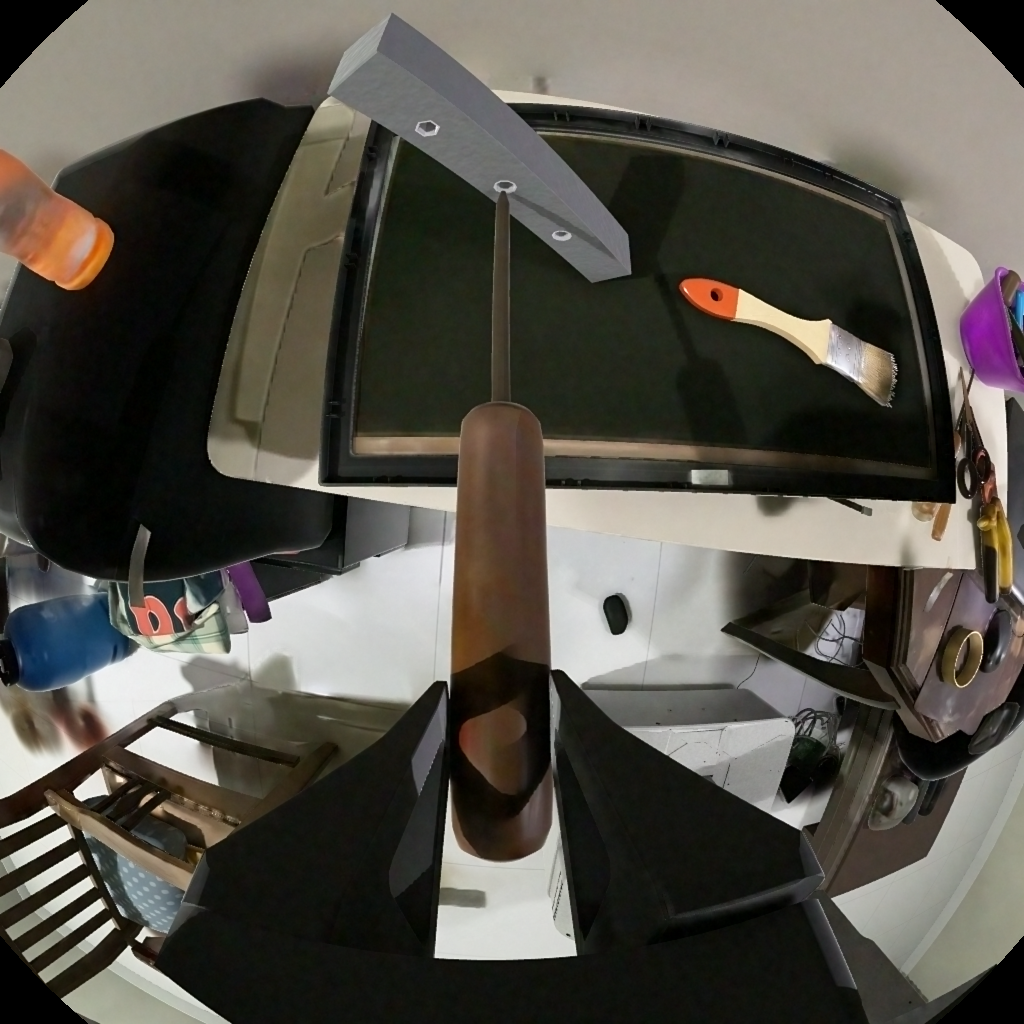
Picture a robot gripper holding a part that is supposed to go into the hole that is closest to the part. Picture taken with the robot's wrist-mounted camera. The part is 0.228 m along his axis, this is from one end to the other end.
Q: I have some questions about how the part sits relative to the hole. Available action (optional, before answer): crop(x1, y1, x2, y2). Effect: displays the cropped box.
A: crop(450, 160, 550, 260)
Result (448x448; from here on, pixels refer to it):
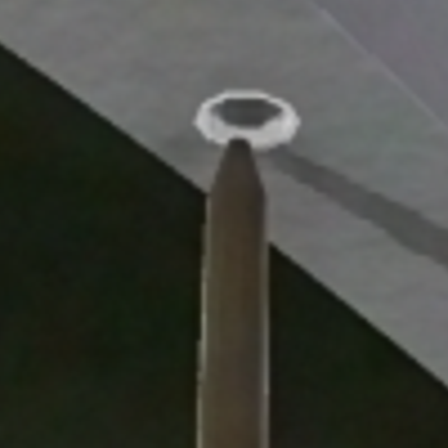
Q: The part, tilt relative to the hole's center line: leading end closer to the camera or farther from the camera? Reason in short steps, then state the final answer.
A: If it were straight, the part would be seen about 50° from end-on
It's seen about 35° from end-on
Its tail end leans 50 - 35 = 15° closer to the camera, so its leading end points farther from the camera
Answer: farther
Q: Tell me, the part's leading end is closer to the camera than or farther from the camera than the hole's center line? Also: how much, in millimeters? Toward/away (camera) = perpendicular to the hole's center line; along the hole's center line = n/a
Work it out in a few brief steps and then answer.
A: Leading end at x=238, y=146, hole at x=247, y=121
Gap along the axis ≈ 2.0 mm
Pushed straight in, it lands at x=238, y=131
Its miss has a component of 10.0 px farther from the camera
Scale that way ≈ 6.5 px/mm
Offset = 10.0 / 6.5 = 1.5 mm
Answer: farther, 1.5 mm
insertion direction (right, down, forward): [0.02, -1.00, 0.00]
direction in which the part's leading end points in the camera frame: [0.00, -0.97, 0.26]
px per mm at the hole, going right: 11.0
